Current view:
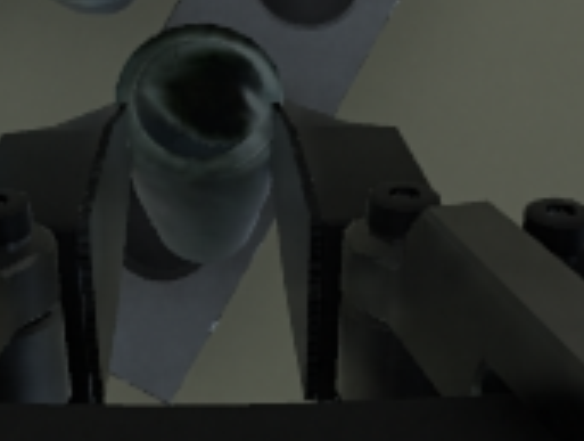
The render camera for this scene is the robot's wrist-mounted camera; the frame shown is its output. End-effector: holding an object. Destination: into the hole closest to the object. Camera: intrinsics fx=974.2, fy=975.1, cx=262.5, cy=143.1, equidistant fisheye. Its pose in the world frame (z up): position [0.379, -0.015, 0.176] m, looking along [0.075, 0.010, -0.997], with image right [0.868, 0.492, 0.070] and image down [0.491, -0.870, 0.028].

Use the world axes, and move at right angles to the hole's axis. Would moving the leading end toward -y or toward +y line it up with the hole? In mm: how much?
7 mm -y
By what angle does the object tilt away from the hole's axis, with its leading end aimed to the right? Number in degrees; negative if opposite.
1
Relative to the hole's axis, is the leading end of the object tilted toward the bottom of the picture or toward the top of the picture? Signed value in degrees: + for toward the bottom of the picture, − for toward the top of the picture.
24
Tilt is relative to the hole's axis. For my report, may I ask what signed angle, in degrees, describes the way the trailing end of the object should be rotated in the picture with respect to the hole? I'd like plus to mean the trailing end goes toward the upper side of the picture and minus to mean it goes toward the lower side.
-24°
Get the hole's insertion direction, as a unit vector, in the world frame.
[0.00, 0.00, -1.00]
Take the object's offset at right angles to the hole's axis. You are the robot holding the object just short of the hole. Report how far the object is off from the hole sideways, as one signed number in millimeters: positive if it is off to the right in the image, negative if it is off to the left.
+8 mm
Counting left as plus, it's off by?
-8 mm
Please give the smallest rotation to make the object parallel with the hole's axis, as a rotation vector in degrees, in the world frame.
[21, 13, 0]
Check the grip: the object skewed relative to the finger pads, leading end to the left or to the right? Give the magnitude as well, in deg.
0°
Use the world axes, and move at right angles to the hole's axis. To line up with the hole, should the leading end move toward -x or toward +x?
-x
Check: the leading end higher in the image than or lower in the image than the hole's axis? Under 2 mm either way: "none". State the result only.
Higher
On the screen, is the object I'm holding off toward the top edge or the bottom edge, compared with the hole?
top
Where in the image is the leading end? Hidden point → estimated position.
(204, 215)
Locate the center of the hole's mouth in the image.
(162, 226)
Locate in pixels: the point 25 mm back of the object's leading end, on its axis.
(202, 167)
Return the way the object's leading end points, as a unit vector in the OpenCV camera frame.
[-0.04, 0.39, 0.92]
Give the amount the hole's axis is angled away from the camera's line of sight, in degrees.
7
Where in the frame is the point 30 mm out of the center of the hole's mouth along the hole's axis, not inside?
(156, 246)
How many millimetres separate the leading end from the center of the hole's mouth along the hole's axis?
Can't tell exactly when looking along the axis: roughly 0 to 20 mm. A look from the side would help.
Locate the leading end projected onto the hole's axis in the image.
(161, 230)
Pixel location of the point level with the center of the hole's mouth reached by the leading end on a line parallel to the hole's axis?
(204, 211)
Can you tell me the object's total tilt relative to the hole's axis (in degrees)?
24
